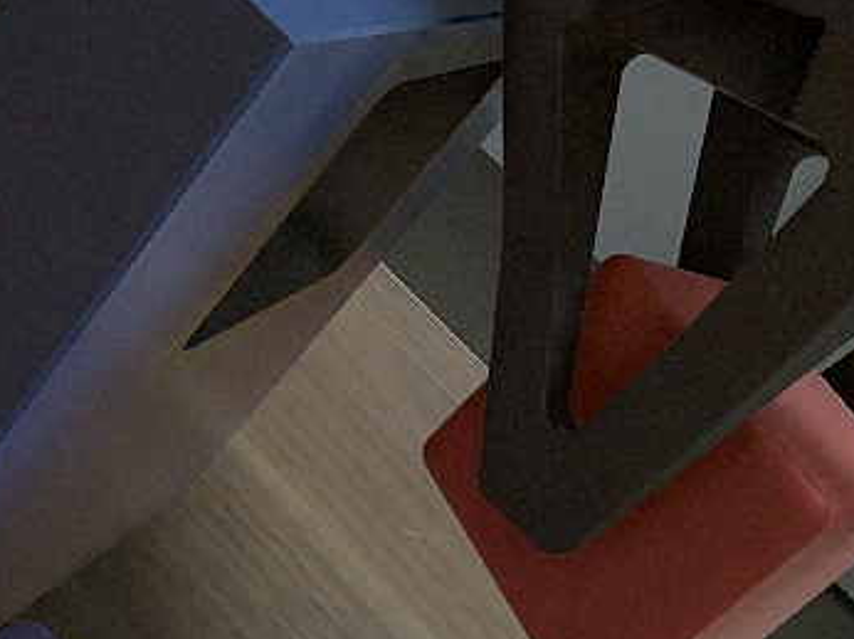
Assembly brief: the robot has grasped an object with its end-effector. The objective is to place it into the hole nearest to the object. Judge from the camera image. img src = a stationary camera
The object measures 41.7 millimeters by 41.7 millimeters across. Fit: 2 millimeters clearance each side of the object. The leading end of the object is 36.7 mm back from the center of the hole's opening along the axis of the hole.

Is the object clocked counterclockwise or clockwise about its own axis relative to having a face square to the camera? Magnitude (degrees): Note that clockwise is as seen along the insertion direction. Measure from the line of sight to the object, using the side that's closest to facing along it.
22° counterclockwise

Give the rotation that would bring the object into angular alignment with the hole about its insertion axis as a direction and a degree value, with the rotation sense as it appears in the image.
anticlockwise 4 deg

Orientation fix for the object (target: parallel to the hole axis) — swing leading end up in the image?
no

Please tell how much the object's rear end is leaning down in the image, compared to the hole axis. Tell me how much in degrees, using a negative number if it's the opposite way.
10

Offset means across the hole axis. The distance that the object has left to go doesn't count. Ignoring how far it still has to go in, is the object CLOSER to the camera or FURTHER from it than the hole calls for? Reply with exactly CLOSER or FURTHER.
FURTHER

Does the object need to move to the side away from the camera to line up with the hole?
No

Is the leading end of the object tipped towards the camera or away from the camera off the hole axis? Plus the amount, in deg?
23° away
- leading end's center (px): (582, 358)
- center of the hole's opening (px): (360, 194)
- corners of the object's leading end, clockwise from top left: (610, 243), (737, 279), (561, 447), (409, 446)
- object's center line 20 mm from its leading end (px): (664, 470)
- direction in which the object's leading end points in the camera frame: [-0.50, -0.68, 0.53]
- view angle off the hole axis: 78°
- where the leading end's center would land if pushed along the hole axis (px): (404, 185)
